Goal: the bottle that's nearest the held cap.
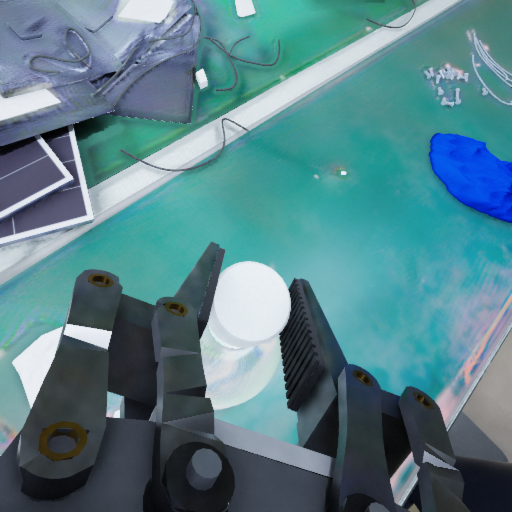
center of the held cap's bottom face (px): (243, 307)
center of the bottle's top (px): (235, 321)
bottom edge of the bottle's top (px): (234, 348)
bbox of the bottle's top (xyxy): [208, 295, 262, 348]
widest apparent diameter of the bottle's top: 54 px
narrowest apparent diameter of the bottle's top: 52 px
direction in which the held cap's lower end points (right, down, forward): [-0.26, 0.29, 0.92]
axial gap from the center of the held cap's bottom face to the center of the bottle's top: 38 mm
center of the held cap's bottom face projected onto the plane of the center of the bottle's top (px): (234, 326)

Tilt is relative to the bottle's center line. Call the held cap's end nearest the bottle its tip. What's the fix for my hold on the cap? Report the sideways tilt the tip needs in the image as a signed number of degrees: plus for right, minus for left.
6°

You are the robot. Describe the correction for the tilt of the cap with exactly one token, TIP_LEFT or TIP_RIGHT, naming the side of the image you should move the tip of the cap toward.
TIP_RIGHT

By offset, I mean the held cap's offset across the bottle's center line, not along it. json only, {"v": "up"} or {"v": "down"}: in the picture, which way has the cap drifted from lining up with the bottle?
{"v": "down"}

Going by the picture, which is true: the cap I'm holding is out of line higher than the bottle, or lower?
lower

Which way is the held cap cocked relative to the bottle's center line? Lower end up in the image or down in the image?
up
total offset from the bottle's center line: 3 mm
